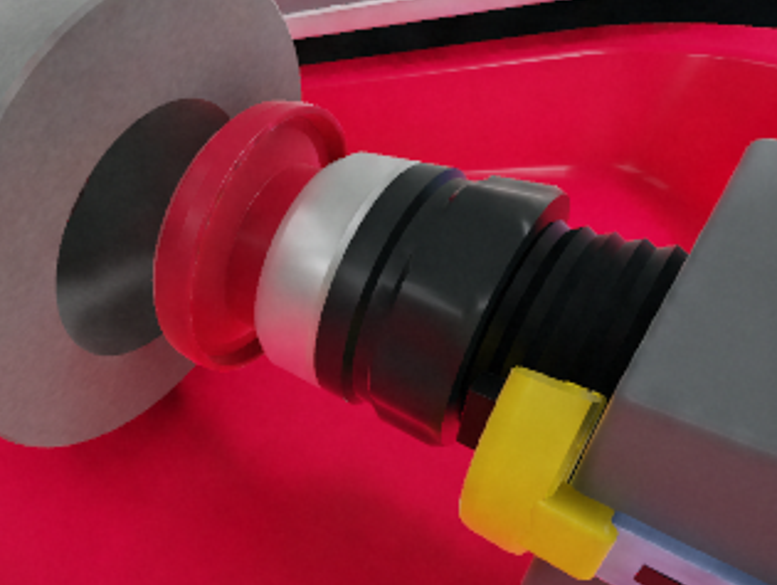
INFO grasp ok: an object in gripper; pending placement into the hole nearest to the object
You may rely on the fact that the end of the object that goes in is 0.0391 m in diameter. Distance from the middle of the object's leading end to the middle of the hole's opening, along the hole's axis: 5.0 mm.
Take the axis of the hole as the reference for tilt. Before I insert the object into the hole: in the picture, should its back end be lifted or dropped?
Dropped
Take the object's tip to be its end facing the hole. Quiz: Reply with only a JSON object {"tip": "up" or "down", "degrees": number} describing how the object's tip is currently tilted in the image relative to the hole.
{"tip": "down", "degrees": 3}
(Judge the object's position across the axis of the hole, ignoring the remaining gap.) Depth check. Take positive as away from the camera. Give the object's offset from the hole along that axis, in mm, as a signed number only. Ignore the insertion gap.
+7.1
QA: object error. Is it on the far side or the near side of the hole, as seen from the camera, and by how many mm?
Far side, 7.1 mm
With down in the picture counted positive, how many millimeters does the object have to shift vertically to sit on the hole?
4.8 mm
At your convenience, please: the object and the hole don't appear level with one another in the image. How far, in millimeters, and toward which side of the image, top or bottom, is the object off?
Toward the top, 4.8 mm
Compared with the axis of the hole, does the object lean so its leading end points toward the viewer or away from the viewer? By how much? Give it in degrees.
2 deg away
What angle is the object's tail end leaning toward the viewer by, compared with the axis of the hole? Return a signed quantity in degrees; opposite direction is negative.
2
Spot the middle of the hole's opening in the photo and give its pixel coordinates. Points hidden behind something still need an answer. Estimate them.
(160, 235)
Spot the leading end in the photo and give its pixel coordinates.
(224, 229)
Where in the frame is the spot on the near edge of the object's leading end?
(160, 198)
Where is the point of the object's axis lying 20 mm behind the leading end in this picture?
(373, 280)
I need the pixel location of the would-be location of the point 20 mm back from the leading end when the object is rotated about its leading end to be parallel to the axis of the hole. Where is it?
(371, 288)
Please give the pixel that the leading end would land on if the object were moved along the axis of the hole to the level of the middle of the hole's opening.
(196, 217)
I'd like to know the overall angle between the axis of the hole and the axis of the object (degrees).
4
